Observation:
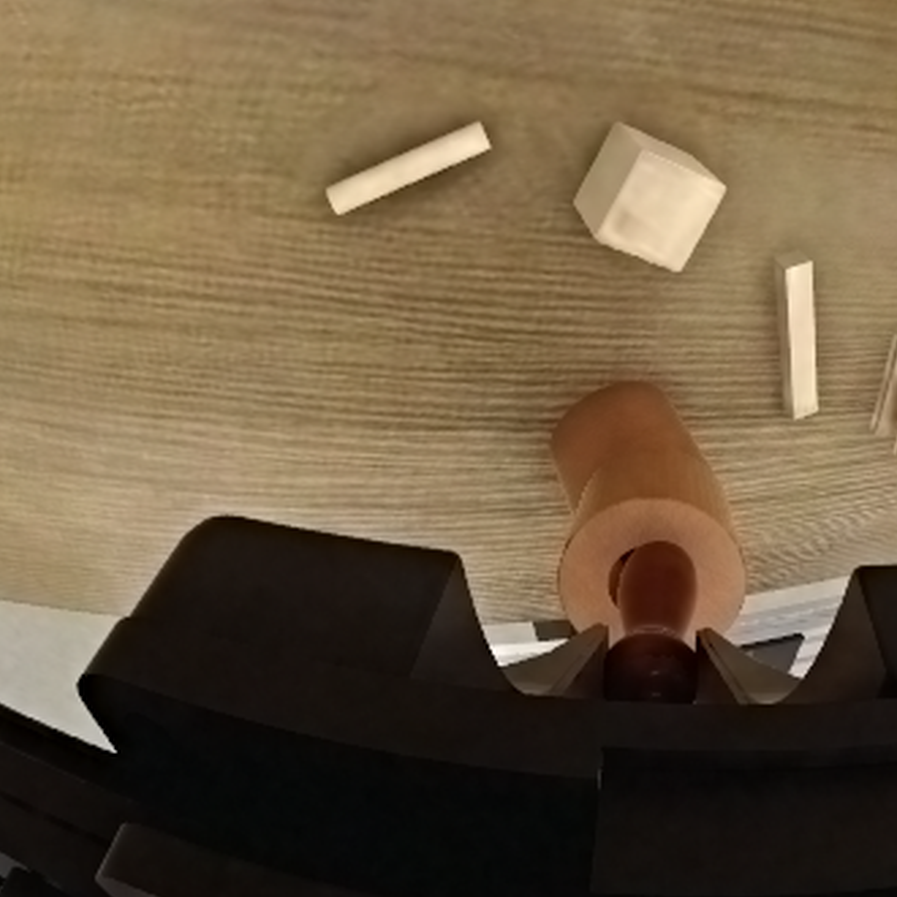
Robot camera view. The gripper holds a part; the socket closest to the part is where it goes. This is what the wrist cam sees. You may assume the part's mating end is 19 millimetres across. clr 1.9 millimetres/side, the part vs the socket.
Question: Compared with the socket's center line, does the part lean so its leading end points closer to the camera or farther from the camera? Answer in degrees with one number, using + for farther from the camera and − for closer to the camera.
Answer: 3
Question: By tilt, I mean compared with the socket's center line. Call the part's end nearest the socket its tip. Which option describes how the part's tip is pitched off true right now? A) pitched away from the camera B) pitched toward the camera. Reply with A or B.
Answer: A
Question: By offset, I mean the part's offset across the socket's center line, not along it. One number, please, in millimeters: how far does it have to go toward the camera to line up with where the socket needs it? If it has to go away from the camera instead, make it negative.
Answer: -4 mm
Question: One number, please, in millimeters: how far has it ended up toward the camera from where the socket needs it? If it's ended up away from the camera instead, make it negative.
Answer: +4 mm
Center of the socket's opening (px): [652, 584]
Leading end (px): [659, 571]
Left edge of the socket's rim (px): [607, 583]
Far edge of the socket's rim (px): [651, 623]
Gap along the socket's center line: 1 mm
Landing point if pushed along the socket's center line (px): [659, 569]
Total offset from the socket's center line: 5 mm
